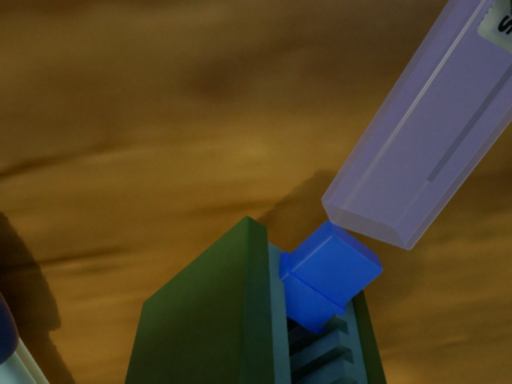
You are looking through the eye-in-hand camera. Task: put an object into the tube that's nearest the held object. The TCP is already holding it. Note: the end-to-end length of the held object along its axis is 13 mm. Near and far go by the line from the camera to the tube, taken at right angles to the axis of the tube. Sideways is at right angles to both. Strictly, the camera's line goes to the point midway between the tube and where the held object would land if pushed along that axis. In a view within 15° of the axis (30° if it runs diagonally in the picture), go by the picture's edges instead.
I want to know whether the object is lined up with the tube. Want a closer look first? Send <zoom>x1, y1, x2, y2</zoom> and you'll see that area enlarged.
<zoom>250, 150, 450, 350</zoom>
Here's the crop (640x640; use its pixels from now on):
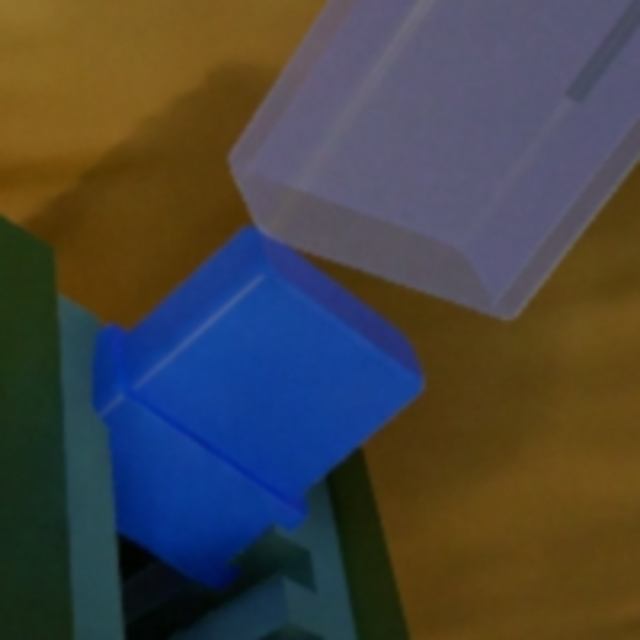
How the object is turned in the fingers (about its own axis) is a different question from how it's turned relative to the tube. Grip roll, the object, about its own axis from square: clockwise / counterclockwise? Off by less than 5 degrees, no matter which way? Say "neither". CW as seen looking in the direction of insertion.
Counterclockwise
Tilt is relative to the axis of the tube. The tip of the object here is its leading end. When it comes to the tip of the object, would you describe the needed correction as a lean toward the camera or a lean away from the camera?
Toward
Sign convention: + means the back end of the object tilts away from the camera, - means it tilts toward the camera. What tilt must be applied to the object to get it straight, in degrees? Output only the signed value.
+7.3
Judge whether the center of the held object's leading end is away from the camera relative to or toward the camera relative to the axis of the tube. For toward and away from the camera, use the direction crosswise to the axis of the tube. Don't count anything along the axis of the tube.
Away
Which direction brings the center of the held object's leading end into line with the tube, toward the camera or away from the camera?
Toward
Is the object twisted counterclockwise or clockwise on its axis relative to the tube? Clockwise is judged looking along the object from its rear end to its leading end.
Counterclockwise
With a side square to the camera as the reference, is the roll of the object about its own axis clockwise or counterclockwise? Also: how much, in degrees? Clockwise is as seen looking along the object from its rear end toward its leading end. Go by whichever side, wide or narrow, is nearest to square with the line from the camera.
34.1 degrees clockwise
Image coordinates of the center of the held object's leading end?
(341, 302)
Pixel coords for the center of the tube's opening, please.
(369, 240)
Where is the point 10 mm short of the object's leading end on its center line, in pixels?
(163, 460)
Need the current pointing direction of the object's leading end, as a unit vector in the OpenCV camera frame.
[0.65, -0.67, -0.35]
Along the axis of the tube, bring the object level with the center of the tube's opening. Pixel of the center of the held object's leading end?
(418, 195)
